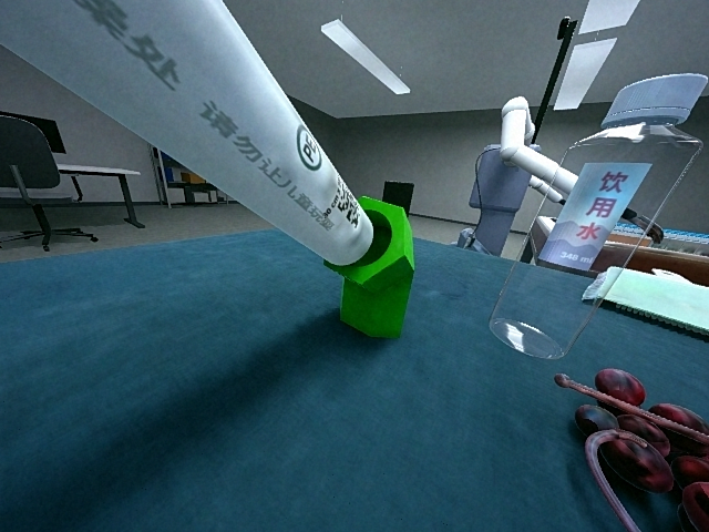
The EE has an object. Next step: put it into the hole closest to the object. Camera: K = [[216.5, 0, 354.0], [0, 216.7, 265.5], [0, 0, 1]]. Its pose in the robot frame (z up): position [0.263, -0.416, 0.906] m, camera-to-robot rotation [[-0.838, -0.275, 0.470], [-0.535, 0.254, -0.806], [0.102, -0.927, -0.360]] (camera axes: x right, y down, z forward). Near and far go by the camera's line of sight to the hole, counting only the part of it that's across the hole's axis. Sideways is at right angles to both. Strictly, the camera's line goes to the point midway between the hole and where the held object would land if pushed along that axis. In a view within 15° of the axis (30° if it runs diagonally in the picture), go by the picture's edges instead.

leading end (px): [346, 238]
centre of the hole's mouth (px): [361, 237]
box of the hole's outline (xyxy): [334, 209, 391, 266]
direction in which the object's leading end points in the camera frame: [0.39, 0.31, 0.86]
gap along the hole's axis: 1 mm
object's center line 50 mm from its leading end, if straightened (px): [300, 194]
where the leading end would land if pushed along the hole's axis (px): [346, 238]

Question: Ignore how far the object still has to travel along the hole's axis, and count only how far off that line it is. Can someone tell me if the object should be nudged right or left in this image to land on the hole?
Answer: It should be nudged right.

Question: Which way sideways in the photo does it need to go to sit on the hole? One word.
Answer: right

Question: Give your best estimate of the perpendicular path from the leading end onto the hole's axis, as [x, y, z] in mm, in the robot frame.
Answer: [-10.2, -1.9, 2.9]

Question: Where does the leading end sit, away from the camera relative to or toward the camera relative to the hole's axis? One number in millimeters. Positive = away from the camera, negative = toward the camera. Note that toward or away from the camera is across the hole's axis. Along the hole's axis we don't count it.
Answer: 7

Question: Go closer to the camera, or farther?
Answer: Closer.

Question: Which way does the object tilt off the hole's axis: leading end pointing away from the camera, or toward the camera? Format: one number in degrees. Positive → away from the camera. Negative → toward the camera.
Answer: -1

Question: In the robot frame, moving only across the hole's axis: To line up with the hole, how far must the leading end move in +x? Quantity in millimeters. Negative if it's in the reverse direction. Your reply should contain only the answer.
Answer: -10

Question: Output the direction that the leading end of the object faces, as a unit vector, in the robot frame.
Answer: [-0.01, -0.83, -0.56]

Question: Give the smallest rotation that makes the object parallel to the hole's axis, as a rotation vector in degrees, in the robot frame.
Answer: [-1, 0, 0]
